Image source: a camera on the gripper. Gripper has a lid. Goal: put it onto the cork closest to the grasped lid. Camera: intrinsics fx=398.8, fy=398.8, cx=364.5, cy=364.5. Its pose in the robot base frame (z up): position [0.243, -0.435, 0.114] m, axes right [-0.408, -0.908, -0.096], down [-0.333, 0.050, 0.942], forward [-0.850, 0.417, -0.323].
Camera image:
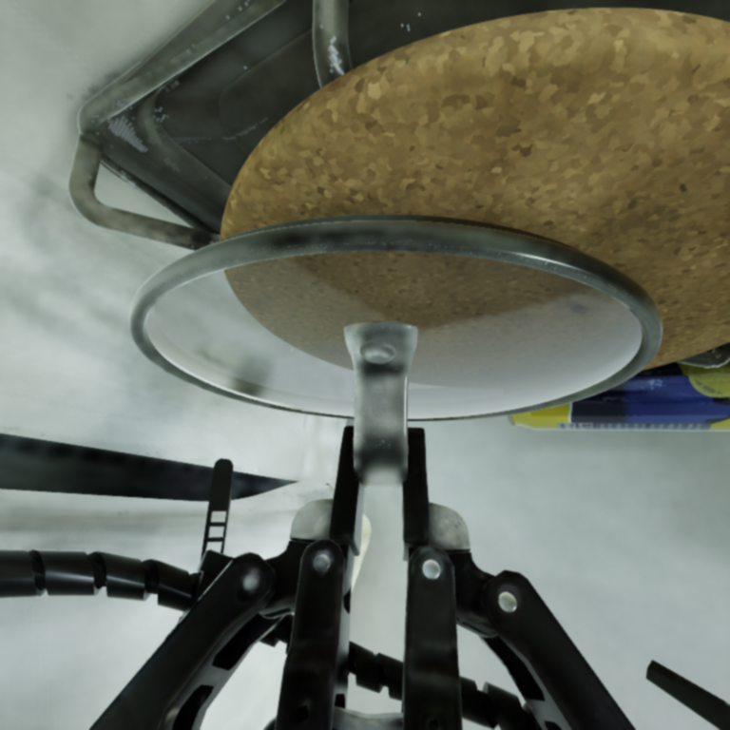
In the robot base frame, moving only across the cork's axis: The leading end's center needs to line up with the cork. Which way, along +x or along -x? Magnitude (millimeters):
3 mm -x
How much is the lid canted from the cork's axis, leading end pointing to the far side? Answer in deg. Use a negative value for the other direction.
-0.6
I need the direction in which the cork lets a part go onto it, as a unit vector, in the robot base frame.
[0.00, 0.00, -1.00]
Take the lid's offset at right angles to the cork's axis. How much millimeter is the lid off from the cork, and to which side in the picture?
34 mm to the left
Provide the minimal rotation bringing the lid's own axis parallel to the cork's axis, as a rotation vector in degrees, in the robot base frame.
[-3, 1, 0]
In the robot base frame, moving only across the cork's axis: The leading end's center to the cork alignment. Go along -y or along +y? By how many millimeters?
34 mm -y
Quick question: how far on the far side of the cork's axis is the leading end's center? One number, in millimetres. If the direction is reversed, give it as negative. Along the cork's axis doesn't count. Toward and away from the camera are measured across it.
7
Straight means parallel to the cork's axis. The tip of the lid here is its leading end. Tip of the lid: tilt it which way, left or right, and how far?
3.0° to the right
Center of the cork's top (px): [480, 319]
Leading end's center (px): [385, 354]
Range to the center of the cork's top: 15.0 cm
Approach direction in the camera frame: [0.10, -0.94, 0.32]
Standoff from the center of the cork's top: 13 mm
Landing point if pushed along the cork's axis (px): [388, 324]
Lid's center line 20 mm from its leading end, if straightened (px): [381, 406]
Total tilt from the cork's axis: 3.0°
